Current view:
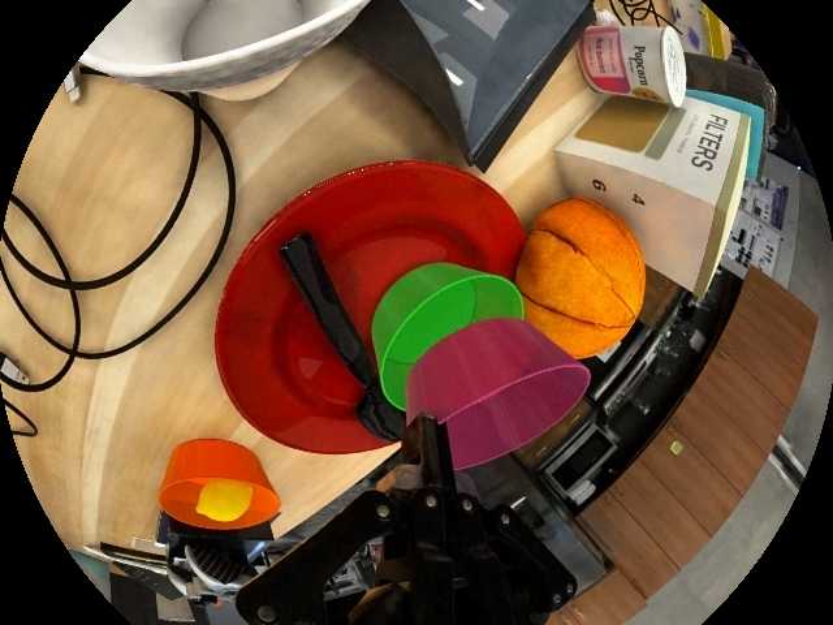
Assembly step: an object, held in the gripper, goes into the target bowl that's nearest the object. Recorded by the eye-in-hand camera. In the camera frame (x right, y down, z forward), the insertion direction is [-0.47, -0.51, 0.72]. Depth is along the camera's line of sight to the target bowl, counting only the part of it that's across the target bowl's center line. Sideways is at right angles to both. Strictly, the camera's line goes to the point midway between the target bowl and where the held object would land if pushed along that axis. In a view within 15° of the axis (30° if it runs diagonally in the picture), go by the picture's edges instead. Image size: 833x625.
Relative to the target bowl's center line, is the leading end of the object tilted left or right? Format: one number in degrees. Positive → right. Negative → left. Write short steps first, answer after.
Leading end at x=474, y=368
30 mm back along its center line: x=492, y=405
If it were straight, that would be at x=502, y=398
The difference has a component of 11.6 px left
At about 1.63 px/mm, that's 11.6 / 1.63 = 7.1 mm
Its tail end leans asin(7.1 / 30) = 14° that way, so its leading end points right
=> 14

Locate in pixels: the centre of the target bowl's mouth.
x=460, y=352

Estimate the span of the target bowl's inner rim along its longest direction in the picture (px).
165 px

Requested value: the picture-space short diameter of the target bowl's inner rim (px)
97 px

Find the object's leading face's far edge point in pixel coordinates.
x=494, y=390

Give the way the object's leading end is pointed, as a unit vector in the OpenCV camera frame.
[-0.27, -0.65, 0.71]

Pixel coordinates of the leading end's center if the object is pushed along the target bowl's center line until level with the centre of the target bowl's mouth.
x=461, y=354

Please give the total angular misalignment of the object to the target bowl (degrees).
14 deg
